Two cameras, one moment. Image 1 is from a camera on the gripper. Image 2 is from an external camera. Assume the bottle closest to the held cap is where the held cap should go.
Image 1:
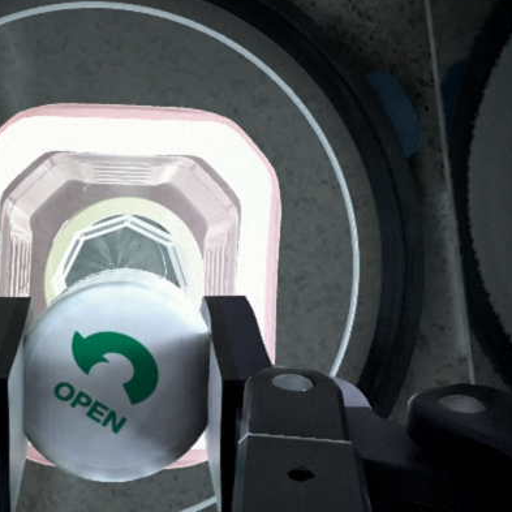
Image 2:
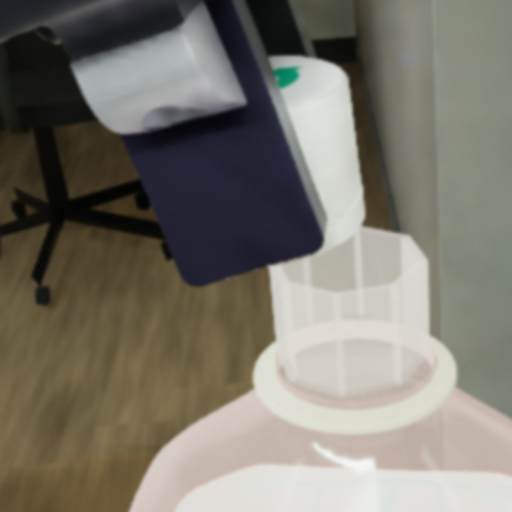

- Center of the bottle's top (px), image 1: [123, 286]
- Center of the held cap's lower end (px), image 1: [121, 362]
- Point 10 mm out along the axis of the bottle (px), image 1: [123, 287]
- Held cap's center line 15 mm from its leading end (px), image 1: [120, 375]
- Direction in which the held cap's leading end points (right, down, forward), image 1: [-0.02, -0.03, 1.00]
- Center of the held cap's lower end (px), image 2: [265, 225]
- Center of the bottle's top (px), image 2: [347, 258]
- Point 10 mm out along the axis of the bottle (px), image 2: [343, 200]
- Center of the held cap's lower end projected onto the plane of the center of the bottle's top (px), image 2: [268, 258]
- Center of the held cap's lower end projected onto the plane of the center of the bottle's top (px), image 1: [120, 358]
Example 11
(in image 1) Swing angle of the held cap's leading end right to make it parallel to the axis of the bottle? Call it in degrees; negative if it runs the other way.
-1
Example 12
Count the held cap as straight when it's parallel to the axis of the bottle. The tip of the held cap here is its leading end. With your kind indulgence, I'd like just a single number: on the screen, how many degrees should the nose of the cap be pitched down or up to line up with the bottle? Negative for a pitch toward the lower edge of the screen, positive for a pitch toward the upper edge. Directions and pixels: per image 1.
-2°
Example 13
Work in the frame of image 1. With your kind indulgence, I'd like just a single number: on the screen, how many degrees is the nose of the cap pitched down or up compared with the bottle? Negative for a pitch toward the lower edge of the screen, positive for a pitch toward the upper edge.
+2°
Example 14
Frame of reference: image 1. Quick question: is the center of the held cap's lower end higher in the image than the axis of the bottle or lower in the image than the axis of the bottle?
Lower
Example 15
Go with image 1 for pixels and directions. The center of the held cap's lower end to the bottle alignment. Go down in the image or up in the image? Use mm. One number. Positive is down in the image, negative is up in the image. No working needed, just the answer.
-13
